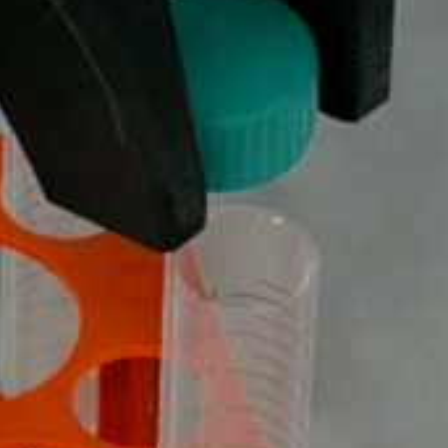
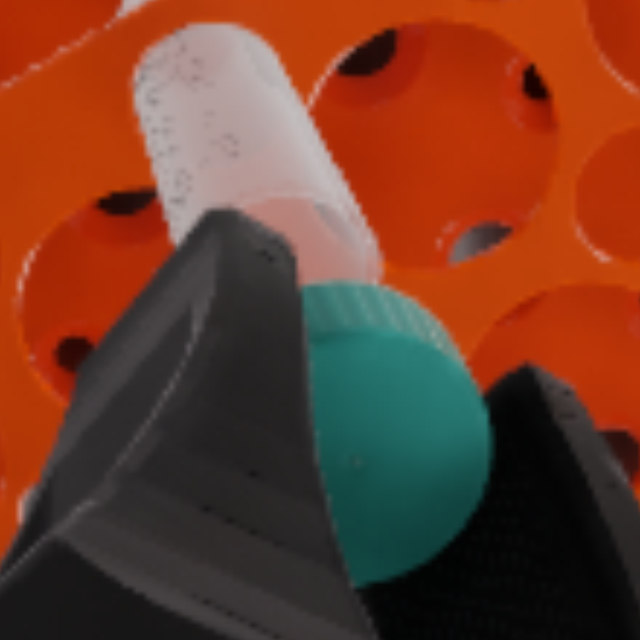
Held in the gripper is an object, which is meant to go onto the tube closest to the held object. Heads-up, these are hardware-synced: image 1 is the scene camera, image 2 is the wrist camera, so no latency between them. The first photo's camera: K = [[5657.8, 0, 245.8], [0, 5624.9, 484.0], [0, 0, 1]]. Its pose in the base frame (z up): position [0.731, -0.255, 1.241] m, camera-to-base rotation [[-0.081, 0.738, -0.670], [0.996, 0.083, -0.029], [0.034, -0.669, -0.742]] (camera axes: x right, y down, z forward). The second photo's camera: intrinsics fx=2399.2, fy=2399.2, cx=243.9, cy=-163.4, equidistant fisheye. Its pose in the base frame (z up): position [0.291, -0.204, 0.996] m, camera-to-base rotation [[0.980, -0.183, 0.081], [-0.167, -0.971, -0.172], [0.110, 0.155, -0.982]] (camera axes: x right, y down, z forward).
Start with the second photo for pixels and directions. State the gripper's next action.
Shift the object 4 mm towards the camera. Then push it straight on.
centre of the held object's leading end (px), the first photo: (214, 121)
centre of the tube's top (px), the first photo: (242, 260)
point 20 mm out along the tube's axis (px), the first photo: (248, 128)
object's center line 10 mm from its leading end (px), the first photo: (216, 53)
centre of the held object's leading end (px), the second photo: (331, 408)
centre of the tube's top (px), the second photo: (284, 277)
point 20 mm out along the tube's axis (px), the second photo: (317, 362)
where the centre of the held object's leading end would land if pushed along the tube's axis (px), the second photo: (296, 315)
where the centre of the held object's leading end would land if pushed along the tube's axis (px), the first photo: (208, 259)
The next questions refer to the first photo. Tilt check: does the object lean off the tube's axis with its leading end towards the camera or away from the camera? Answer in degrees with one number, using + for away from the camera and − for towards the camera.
1.1
